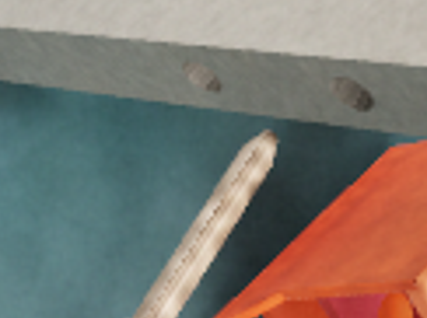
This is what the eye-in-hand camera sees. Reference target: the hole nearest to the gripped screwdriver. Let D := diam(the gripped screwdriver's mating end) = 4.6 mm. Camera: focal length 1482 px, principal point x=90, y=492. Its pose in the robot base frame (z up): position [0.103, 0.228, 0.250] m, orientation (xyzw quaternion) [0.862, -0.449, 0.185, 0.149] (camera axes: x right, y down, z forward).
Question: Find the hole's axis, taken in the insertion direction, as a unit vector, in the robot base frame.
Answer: [1.00, 0.00, 0.00]
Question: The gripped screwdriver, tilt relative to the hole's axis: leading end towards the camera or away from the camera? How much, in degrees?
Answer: away, 6.7°
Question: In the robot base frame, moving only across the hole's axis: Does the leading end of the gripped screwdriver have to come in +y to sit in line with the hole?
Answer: no
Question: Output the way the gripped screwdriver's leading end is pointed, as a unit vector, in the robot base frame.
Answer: [0.99, -0.04, -0.11]
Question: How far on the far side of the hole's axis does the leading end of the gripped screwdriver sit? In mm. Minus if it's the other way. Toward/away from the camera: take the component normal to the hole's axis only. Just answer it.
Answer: 4
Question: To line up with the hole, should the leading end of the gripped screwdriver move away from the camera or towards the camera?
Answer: towards
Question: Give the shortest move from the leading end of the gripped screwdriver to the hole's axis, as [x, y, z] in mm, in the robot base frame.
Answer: [0.0, -4.0, 5.8]
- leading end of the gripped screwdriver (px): x=270, y=135
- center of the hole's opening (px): x=351, y=94
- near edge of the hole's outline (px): x=359, y=83
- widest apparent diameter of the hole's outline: 50 px
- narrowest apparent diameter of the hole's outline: 25 px
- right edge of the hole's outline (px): x=373, y=107
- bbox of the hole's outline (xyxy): [329, 76, 373, 111]
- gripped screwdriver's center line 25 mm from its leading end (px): x=177, y=280
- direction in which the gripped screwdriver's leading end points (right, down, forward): [0.51, -0.81, 0.30]
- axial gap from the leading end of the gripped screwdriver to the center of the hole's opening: 9 mm
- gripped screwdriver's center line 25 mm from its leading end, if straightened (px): x=172, y=287
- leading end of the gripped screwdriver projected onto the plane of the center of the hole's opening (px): x=306, y=80
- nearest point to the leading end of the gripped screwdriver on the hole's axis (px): x=315, y=150
